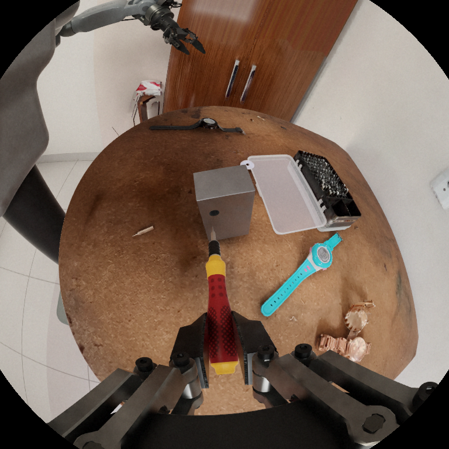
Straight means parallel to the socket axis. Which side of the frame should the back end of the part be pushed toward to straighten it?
Right
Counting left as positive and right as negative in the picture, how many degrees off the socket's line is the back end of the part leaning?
4°
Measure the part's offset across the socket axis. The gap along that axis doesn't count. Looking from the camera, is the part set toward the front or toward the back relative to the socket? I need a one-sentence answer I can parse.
It is set toward the back.
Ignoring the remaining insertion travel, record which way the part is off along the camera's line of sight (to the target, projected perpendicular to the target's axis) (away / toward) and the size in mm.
Away, 3.2 mm
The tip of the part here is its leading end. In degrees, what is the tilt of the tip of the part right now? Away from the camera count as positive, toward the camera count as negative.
+16°
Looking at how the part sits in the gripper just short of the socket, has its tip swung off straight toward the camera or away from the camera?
Its tip has swung 16° away from the camera.
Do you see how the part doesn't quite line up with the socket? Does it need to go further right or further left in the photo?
It needs to go further right.
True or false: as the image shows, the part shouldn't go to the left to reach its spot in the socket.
True
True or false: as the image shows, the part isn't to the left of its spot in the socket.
False
